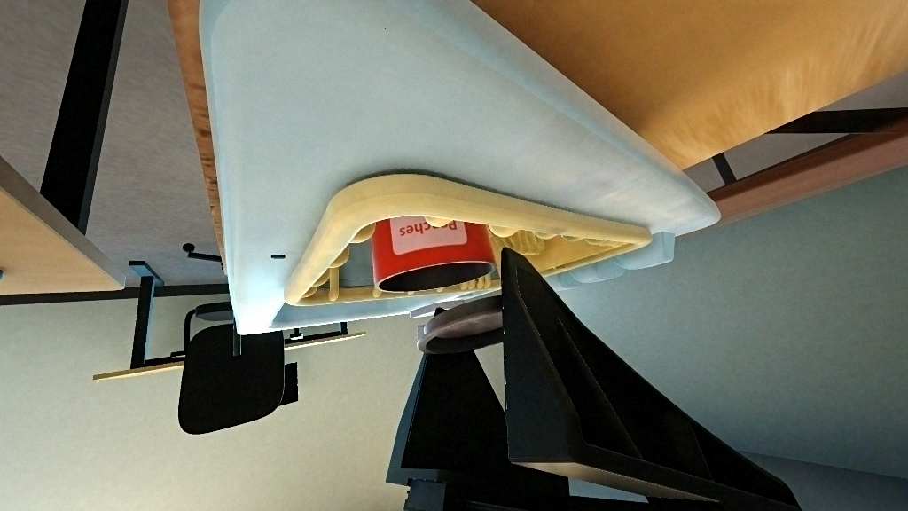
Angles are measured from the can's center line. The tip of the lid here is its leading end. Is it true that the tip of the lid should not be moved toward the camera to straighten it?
No
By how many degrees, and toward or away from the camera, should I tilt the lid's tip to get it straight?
14.9 degrees, toward the camera.
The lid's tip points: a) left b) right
a
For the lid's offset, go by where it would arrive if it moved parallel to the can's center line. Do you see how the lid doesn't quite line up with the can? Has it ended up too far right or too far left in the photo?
It's ended up too far right.
